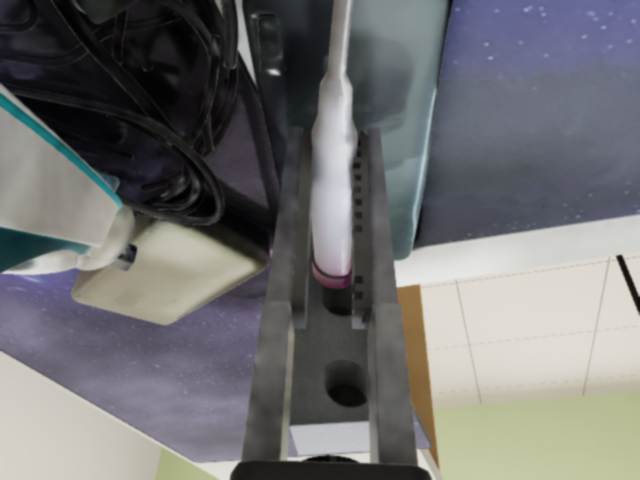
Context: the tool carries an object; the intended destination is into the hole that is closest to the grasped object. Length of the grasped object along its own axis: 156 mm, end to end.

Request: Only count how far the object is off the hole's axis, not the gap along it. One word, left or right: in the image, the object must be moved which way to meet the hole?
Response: right
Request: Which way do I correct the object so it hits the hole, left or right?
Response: right
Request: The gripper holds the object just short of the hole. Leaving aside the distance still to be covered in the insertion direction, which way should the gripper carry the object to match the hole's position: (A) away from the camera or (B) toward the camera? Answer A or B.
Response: B
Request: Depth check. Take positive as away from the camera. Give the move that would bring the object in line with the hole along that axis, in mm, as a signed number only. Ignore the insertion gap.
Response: -2
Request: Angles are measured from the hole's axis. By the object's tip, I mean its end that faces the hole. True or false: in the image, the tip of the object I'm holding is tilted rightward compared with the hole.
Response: False
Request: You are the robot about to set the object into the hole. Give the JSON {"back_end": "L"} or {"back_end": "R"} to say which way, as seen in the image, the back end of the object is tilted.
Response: {"back_end": "R"}
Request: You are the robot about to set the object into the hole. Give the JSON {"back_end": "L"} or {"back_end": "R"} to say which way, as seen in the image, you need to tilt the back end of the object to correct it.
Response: {"back_end": "L"}
